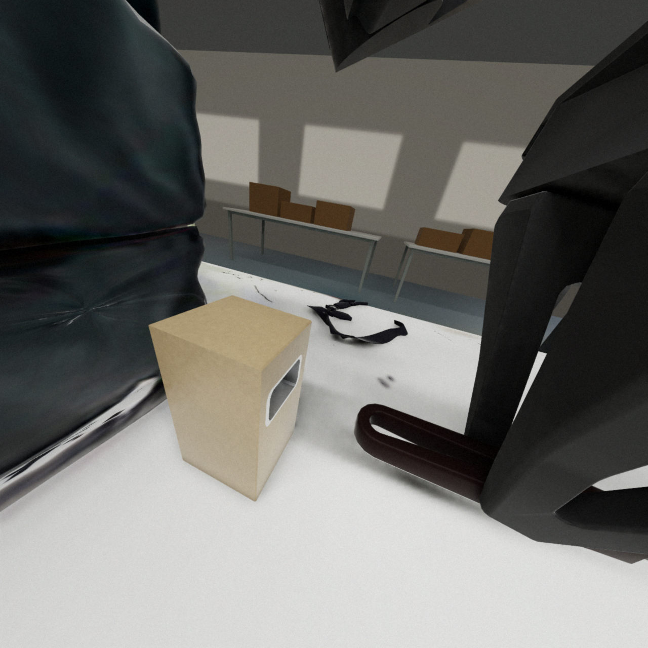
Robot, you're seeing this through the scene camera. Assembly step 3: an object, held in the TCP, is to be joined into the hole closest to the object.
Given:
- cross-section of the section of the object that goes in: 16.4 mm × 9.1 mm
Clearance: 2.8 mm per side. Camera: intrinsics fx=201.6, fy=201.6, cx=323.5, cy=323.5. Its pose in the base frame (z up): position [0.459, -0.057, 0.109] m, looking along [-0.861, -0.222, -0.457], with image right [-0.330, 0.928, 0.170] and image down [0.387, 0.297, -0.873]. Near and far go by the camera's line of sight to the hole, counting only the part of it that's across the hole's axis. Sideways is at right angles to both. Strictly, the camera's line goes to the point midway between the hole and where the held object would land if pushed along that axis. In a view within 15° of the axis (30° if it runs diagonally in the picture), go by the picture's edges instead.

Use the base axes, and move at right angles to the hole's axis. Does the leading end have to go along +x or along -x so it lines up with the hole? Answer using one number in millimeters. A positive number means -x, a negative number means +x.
0

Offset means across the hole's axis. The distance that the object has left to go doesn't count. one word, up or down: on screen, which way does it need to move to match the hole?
up

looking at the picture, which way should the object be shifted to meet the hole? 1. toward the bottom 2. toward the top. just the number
2

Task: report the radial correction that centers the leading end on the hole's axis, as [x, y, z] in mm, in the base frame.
[0.3, 0.0, 1.9]

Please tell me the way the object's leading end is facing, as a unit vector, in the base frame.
[0.01, -1.00, -0.01]

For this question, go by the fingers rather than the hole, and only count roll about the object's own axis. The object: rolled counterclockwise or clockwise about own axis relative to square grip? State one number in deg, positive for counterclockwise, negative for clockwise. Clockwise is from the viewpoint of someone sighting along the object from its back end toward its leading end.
0

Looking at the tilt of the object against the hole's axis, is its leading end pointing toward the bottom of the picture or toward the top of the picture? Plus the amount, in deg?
down, 1°

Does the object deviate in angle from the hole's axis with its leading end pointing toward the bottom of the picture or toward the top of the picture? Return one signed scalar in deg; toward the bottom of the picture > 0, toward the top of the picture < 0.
1

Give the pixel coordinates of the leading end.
(355, 419)

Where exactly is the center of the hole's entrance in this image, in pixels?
(285, 387)

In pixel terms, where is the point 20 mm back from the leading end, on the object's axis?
(414, 443)

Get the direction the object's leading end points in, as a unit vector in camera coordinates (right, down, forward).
[-0.93, -0.28, 0.22]

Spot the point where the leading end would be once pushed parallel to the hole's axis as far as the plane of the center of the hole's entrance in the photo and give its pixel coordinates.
(285, 390)
